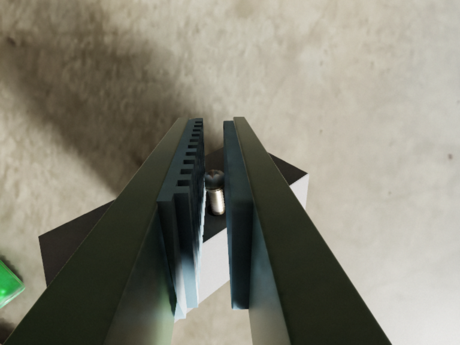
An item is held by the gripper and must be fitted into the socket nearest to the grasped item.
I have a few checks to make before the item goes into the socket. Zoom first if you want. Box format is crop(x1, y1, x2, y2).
crop(170, 150, 270, 250)
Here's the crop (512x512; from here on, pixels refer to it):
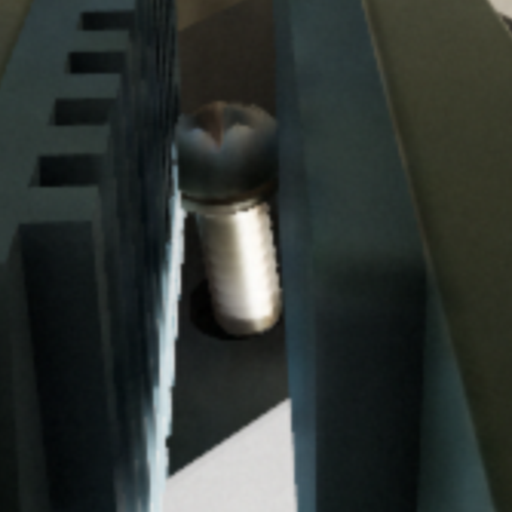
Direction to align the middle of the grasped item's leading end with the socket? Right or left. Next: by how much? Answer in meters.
0.000 m
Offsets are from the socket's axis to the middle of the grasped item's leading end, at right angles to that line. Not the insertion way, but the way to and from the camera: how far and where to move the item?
2 mm farther from the camera
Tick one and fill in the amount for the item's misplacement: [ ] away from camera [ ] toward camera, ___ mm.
Toward camera, 2 mm
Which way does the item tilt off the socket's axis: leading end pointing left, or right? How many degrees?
1° left
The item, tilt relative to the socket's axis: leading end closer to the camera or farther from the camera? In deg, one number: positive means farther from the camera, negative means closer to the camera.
-1
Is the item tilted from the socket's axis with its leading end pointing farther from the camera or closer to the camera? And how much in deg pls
1° closer
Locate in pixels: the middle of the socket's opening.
(239, 301)
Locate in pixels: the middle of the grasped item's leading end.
(248, 314)
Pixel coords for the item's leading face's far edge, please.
(244, 290)
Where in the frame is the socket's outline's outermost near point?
(246, 339)
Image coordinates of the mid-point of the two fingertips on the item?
(218, 29)
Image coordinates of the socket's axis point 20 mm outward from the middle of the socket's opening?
(195, 65)
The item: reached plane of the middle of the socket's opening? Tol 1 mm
yes
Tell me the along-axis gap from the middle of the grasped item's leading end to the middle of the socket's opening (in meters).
0.001
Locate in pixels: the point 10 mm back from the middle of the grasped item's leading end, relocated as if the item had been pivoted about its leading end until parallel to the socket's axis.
(228, 202)
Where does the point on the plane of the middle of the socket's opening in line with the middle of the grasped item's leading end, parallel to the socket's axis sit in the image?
(249, 320)
